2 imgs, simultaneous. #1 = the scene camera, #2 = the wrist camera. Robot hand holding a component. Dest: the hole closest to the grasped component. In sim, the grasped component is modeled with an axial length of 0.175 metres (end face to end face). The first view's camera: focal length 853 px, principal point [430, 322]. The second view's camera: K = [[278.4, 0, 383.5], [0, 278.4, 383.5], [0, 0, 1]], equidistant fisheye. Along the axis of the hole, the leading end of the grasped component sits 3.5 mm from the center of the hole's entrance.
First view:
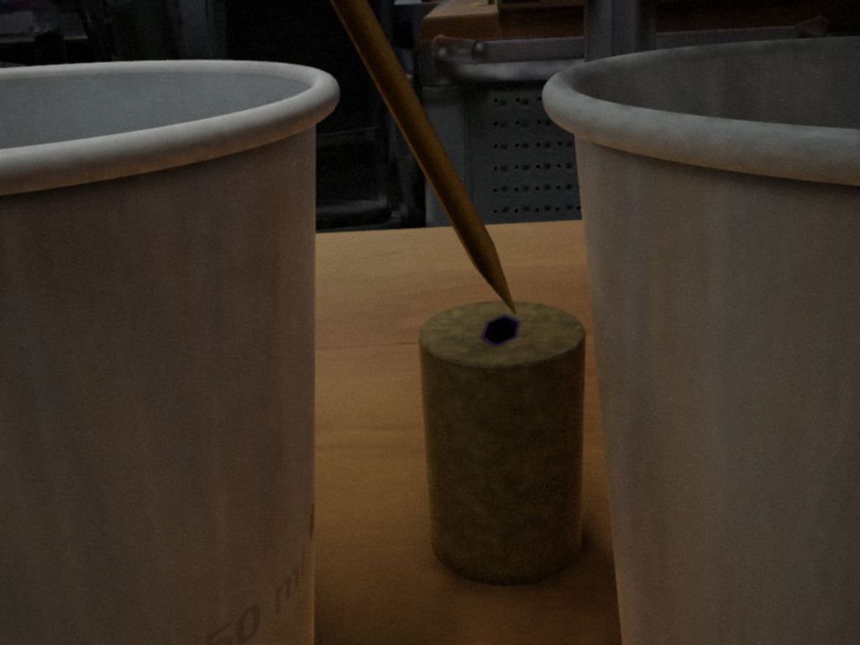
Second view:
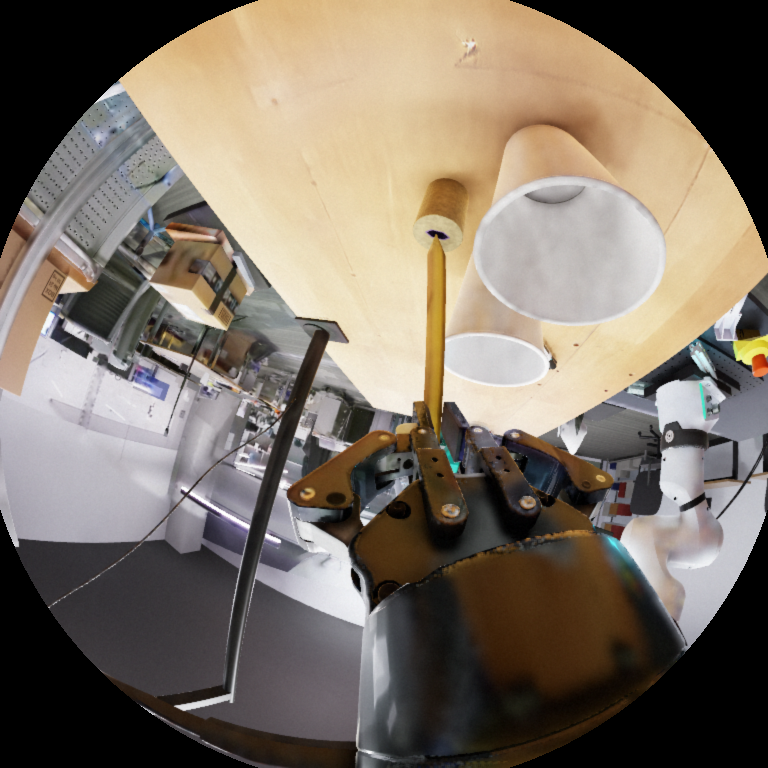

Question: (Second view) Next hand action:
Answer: Swing the component's tail end 13 degrees left and 22 degrees to the near side, pivoting on its leading end. Move the component 3 mm to the far side. Then slide it straight in.
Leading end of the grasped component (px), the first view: [515, 313]
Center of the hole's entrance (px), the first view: [501, 329]
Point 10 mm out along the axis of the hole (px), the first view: [500, 285]
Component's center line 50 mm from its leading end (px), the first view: [403, 103]
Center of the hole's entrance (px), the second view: [437, 234]
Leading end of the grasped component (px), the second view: [436, 234]
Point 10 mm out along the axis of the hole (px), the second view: [435, 243]
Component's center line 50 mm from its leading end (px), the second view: [436, 305]
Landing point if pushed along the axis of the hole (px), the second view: [437, 231]
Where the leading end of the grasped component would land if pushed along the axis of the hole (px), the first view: [515, 328]
